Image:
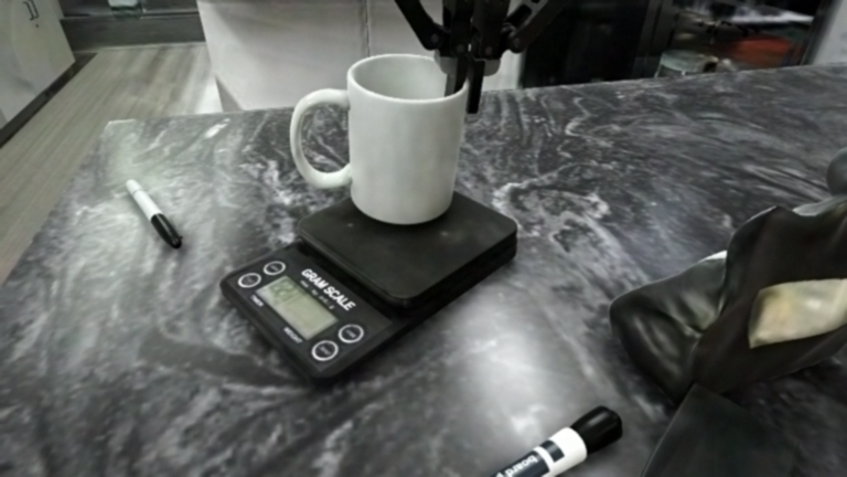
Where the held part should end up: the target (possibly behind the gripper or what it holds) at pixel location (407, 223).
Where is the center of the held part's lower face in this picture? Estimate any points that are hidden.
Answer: [401, 194]

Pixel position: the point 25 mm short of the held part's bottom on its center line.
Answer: [403, 167]

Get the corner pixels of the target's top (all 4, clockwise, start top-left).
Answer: [289, 222], [410, 168], [526, 224], [403, 305]

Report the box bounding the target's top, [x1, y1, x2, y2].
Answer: [289, 168, 526, 305]

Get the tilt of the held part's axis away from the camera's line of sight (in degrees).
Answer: 55

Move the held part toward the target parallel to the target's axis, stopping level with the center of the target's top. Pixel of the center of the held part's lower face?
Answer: [401, 206]

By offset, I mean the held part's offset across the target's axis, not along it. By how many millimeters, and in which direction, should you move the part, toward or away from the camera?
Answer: 24.5 mm toward the camera

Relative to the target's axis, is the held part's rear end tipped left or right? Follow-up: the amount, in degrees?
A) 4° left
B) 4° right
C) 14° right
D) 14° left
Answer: B

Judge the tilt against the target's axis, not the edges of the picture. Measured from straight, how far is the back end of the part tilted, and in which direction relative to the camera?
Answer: 5°, toward the camera
